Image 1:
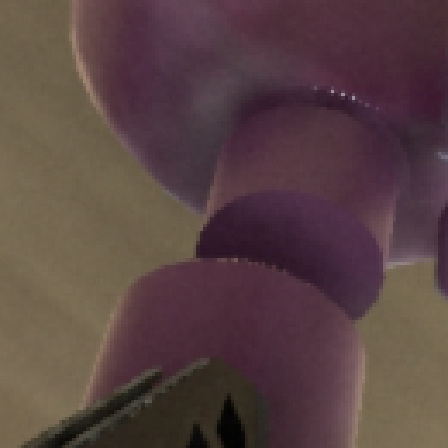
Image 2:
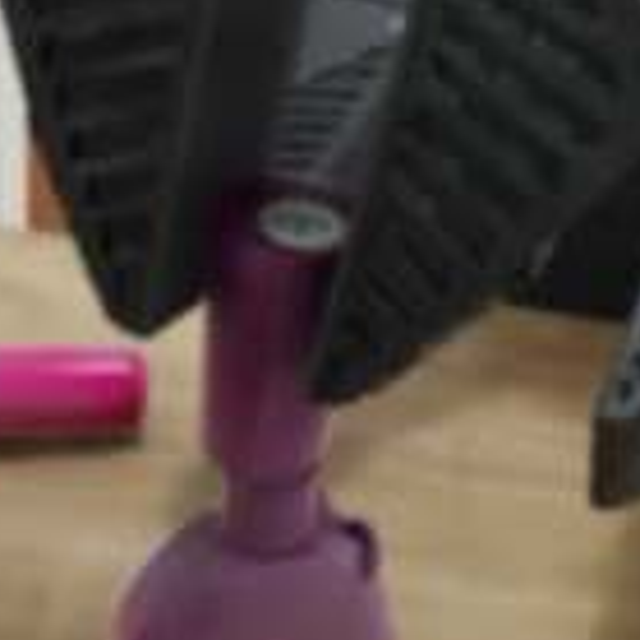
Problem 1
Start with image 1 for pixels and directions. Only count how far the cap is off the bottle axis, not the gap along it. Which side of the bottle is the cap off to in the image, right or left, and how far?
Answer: Left, 2.0 mm
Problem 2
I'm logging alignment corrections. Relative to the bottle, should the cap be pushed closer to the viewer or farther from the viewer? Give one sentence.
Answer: It should be pushed closer to the viewer.
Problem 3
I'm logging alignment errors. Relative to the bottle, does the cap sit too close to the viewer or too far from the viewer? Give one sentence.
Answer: It sits too far from the viewer.
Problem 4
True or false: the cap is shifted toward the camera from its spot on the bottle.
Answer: False
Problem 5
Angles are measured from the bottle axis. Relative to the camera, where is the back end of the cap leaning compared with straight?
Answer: Away from the camera
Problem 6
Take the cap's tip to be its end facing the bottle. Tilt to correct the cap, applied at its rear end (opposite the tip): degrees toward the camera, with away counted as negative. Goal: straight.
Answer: 9°
